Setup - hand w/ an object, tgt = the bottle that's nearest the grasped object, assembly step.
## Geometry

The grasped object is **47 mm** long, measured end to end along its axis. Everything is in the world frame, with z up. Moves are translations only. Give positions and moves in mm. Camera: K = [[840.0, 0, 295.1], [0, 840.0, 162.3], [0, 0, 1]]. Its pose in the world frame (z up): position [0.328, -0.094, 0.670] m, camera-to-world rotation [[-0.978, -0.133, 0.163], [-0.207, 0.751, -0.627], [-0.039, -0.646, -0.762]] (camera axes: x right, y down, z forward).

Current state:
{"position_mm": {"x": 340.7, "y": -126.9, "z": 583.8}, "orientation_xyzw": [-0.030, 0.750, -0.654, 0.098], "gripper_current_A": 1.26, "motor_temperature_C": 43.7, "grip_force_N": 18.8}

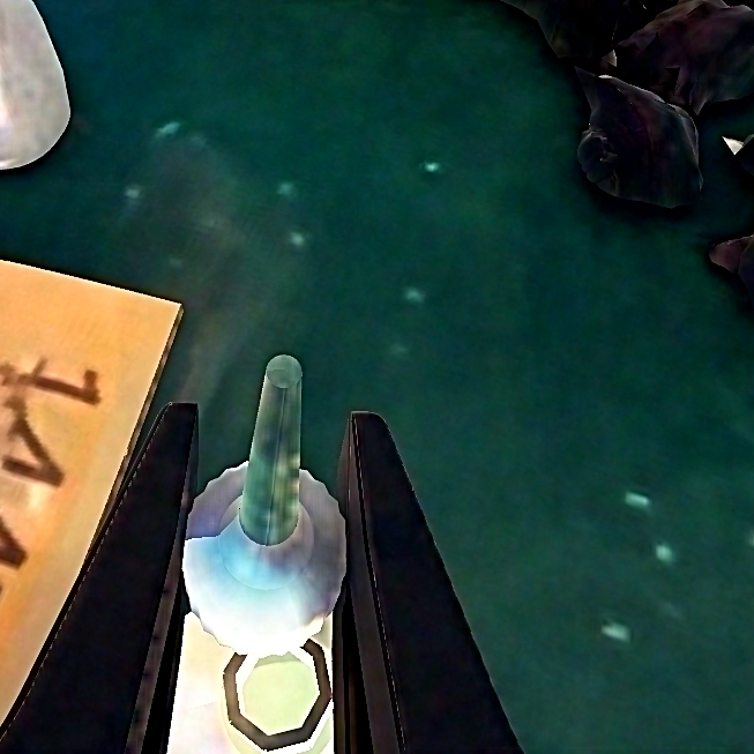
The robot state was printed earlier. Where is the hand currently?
{"x": 340.7, "y": -126.9, "z": 583.8}
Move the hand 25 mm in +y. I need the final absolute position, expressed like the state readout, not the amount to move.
{"x": 340.7, "y": -101.9, "z": 583.8}
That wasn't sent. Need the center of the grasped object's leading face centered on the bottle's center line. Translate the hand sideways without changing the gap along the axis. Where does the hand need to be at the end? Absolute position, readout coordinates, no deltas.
{"x": 338.2, "y": -119.0, "z": 583.8}
